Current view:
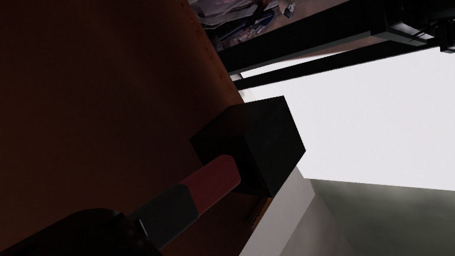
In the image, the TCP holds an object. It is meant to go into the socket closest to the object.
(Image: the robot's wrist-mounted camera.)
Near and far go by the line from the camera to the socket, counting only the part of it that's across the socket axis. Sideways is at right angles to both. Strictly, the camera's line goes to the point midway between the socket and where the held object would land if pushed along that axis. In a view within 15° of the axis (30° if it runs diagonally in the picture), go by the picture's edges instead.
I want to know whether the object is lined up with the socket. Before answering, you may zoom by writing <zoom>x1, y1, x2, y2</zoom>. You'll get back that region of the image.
<zoom>80, 36, 300, 256</zoom>
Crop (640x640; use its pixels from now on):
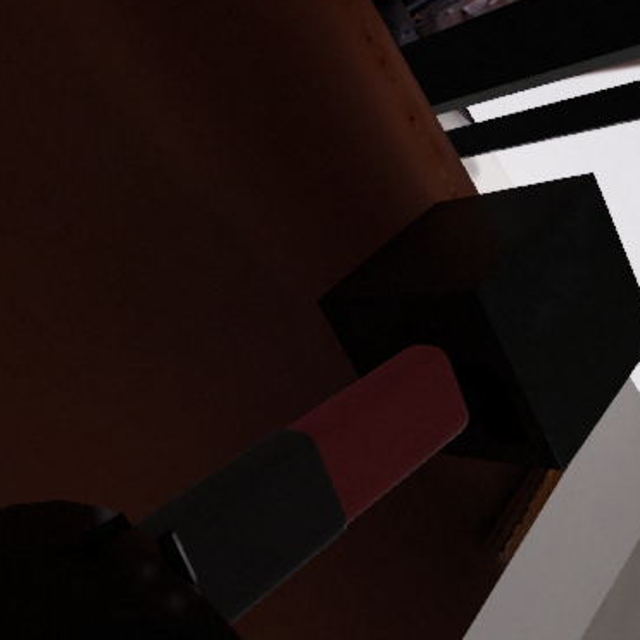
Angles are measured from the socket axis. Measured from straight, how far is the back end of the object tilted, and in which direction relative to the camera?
2°, toward the camera
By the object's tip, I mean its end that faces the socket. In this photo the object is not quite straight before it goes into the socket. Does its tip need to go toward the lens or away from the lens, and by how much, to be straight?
Toward the lens, 2°
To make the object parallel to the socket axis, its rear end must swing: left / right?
right
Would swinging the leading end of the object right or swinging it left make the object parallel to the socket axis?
left
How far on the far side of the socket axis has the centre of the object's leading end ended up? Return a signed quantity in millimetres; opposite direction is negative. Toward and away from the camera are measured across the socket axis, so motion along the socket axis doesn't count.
-3.1
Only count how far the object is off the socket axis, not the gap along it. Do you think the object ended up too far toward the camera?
Yes
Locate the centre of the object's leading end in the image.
[446, 380]
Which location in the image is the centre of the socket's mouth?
[491, 405]
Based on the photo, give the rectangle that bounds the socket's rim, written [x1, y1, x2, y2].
[455, 364, 529, 444]
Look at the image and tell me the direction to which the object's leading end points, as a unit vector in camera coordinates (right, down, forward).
[0.67, -0.41, 0.62]
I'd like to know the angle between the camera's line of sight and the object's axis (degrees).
55
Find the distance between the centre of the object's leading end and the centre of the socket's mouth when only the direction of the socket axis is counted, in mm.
5.2
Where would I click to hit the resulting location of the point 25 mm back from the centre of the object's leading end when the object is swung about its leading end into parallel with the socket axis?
[371, 461]
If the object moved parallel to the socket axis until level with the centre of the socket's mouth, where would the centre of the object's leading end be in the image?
[459, 365]
